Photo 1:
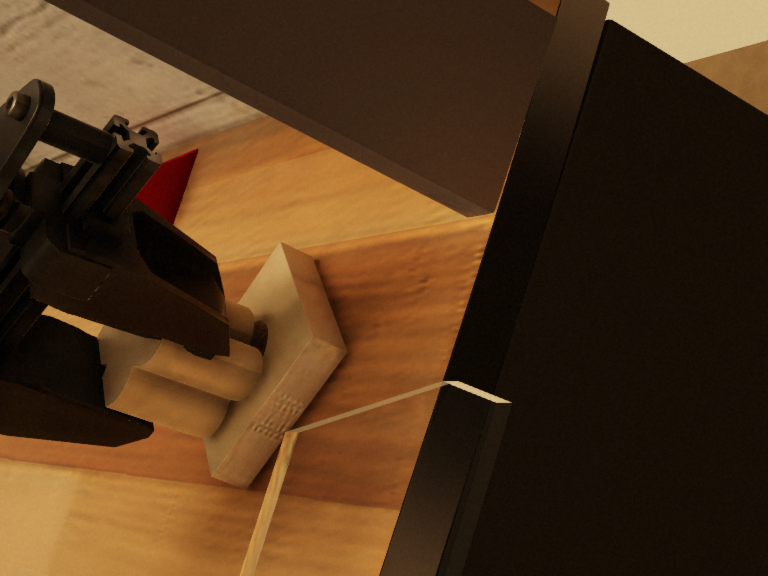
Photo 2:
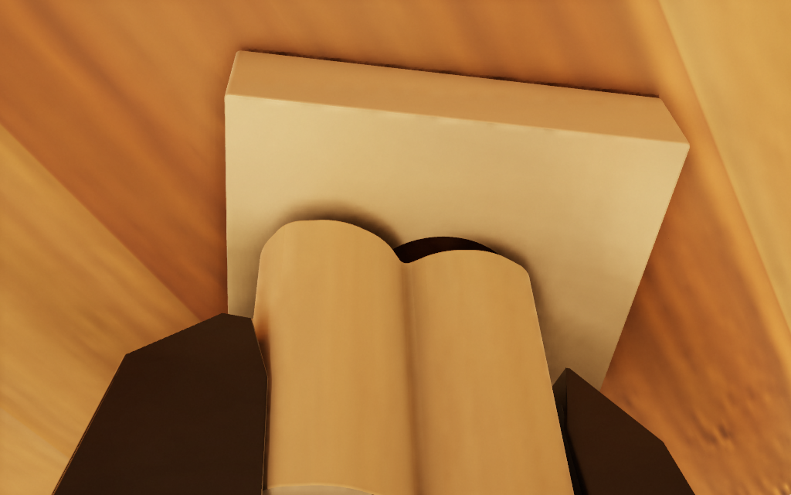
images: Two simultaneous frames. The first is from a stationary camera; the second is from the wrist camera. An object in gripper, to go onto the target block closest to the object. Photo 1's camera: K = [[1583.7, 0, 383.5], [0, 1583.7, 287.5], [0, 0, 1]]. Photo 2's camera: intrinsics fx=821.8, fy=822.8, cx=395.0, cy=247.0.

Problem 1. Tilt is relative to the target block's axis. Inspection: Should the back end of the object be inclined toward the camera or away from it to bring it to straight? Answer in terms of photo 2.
The back end should be inclined 7.7° toward the camera.
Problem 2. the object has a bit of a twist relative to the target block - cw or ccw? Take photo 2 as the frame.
cw
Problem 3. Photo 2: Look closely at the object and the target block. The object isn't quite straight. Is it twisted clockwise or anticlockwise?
clockwise
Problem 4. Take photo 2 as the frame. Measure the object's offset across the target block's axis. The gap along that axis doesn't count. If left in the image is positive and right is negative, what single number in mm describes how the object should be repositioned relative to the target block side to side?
-6 mm
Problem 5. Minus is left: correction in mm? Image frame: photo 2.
6 mm
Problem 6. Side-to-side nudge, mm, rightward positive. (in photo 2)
6 mm
